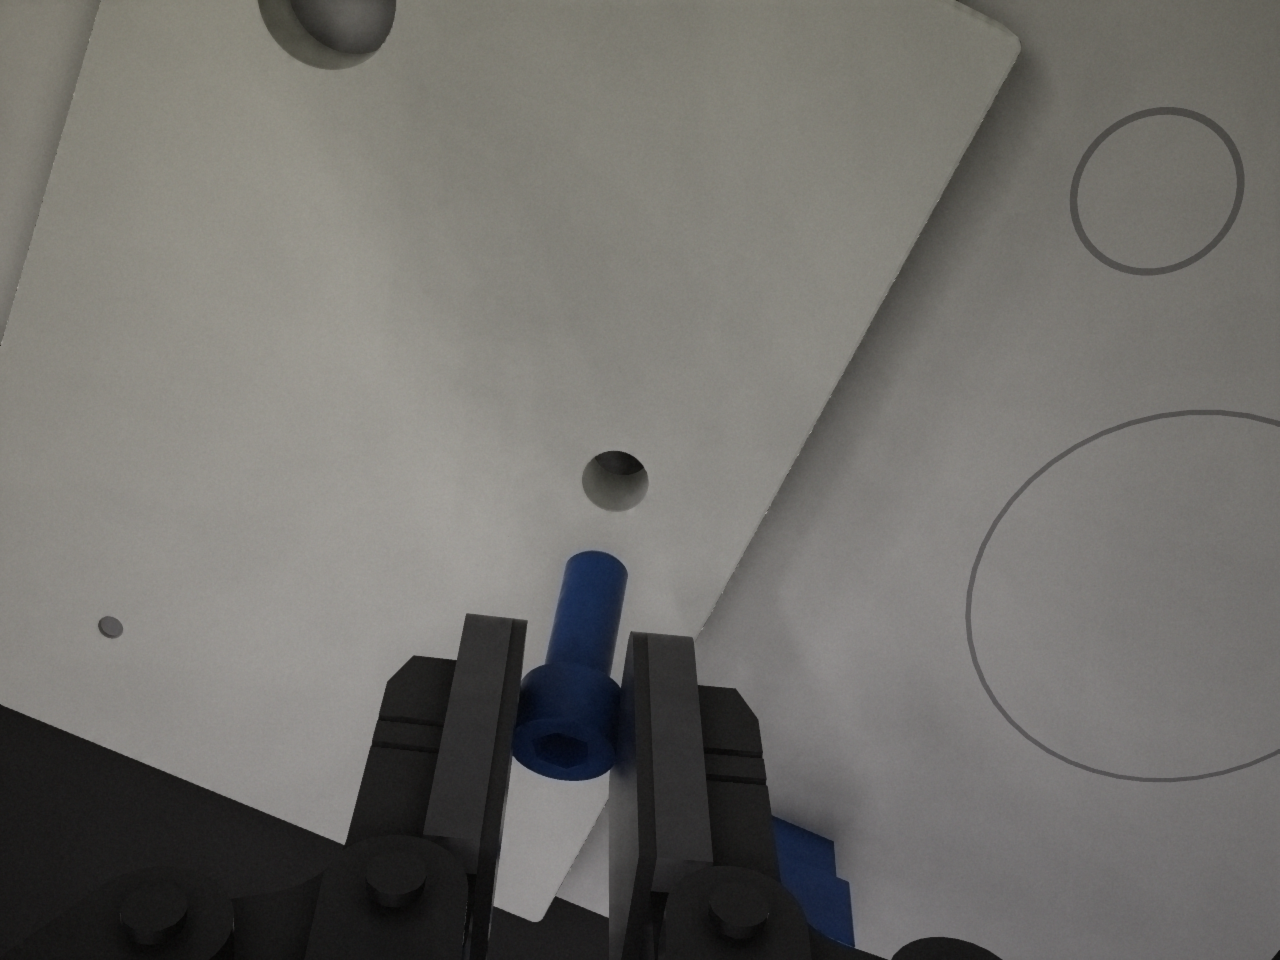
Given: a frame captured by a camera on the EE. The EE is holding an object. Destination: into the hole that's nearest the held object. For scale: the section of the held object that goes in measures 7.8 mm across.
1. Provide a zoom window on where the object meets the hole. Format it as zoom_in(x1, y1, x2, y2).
zoom_in(370, 310, 870, 810)
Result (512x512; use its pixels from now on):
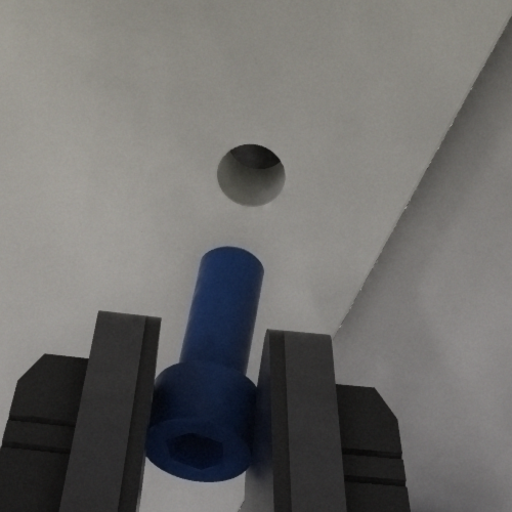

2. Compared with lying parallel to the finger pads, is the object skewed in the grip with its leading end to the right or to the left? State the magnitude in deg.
right, 5 deg

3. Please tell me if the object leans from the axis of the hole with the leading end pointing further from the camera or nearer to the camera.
nearer

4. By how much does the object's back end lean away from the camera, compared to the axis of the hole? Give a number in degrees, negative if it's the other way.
22

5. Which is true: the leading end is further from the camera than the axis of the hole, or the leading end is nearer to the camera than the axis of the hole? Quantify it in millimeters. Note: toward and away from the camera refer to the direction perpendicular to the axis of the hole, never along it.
further, 1.7 mm

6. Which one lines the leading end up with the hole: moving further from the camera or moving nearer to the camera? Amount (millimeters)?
nearer, 1.7 mm

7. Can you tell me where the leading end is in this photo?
[232, 265]

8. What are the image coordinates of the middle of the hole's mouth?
[251, 176]

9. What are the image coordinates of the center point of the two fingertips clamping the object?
[202, 432]

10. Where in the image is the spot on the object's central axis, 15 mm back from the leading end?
[213, 365]

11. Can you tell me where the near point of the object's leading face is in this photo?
[237, 244]

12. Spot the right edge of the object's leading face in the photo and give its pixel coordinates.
[264, 271]

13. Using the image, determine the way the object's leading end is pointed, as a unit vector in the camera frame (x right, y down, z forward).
[0.13, -0.72, 0.69]

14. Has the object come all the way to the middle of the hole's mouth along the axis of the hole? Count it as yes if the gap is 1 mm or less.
no

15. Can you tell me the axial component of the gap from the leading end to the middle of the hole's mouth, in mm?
22.8 mm

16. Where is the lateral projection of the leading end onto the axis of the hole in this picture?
[235, 253]

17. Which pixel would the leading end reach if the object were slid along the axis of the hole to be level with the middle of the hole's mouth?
[248, 187]
